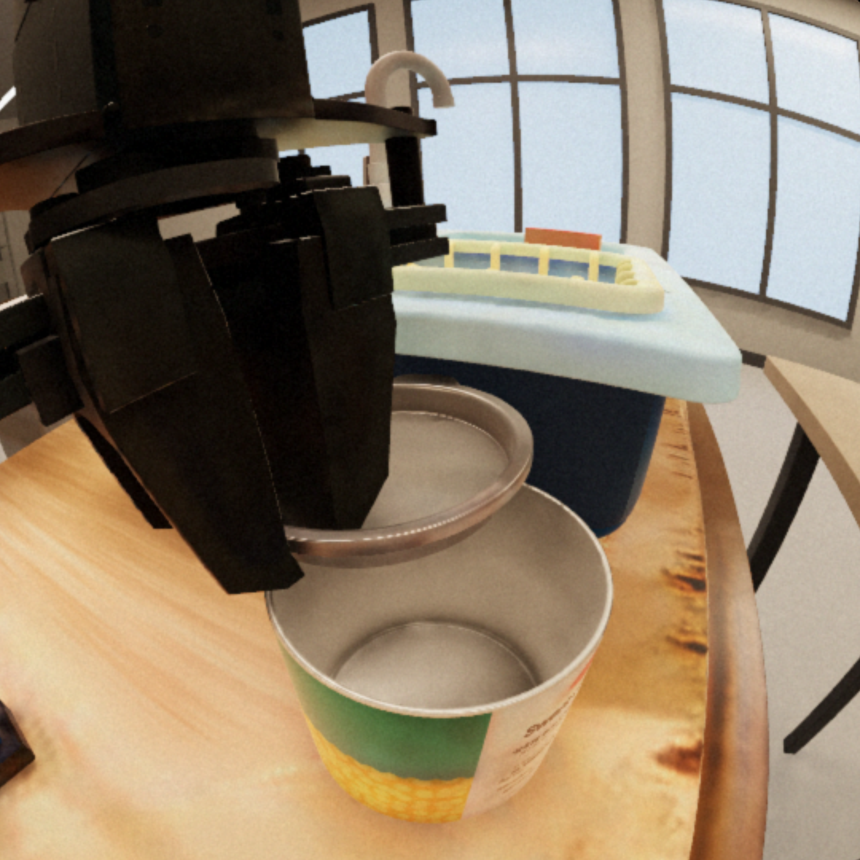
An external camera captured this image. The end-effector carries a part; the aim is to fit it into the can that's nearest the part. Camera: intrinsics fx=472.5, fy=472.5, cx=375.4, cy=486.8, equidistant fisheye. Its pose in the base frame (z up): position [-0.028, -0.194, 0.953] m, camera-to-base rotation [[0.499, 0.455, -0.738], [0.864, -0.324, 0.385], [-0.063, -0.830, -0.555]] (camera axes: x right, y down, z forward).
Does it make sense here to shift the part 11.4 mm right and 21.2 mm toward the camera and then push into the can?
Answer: Not yet. Swing the part's rear end 4° right, pivoting on its lower end. Then make that move, and push it straight in.
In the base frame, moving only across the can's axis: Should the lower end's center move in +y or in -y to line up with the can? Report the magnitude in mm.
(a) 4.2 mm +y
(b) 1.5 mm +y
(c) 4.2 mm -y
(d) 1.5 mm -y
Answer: d
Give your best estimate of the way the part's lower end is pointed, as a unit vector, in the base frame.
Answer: [0.04, 0.05, -1.00]
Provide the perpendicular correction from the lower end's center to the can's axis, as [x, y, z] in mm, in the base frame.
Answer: [24.0, -1.5, 0.0]
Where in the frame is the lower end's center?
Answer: [375, 476]
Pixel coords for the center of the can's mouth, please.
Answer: [439, 558]
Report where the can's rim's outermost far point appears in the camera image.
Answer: [429, 468]
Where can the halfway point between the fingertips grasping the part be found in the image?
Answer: [274, 538]
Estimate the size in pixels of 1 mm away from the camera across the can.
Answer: 4.0
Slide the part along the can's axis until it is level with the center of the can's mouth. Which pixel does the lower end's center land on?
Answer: [376, 490]
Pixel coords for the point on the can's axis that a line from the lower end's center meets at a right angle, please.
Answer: [440, 543]
